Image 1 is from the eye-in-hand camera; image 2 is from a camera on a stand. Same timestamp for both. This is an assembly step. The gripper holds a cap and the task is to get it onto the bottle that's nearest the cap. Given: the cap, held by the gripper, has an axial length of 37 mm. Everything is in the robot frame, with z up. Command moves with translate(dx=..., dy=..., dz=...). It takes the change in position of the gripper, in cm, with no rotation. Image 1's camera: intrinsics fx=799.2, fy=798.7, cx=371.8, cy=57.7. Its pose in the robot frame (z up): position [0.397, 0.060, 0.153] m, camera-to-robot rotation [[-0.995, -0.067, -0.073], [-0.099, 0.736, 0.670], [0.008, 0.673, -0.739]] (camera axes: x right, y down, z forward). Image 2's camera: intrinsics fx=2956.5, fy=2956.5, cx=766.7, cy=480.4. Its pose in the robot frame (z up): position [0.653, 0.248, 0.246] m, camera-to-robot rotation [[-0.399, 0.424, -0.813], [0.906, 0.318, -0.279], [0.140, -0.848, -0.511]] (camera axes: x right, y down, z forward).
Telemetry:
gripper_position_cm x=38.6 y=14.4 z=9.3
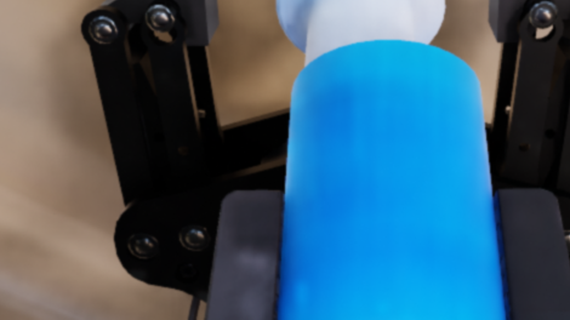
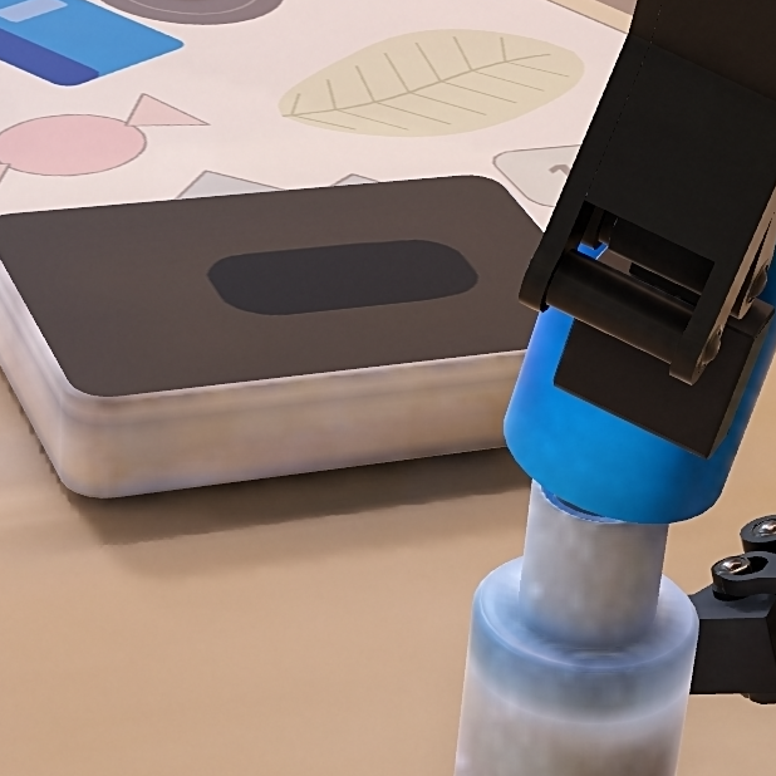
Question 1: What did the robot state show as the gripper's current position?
x=38.6 y=14.4 z=9.3

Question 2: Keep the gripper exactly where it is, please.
translate(dx=0.0, dy=0.0, dz=0.0)

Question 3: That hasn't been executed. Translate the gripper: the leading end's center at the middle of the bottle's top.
translate(dx=0.3, dy=0.1, dz=-0.3)
